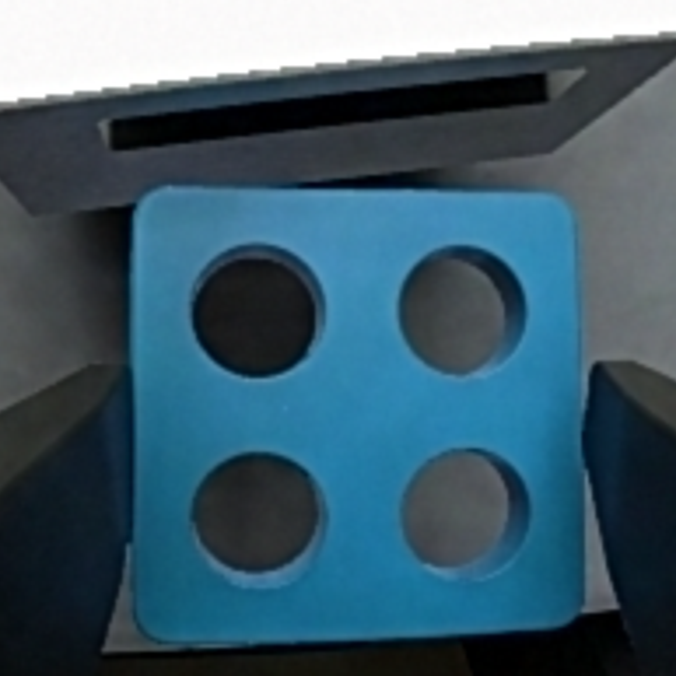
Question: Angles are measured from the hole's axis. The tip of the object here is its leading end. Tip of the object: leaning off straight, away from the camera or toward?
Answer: Away
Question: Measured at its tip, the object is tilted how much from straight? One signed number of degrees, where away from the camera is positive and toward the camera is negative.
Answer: +2°
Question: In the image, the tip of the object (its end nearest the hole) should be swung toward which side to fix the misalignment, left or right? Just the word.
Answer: left
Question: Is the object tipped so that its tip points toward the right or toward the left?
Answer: Its tip points toward the right.
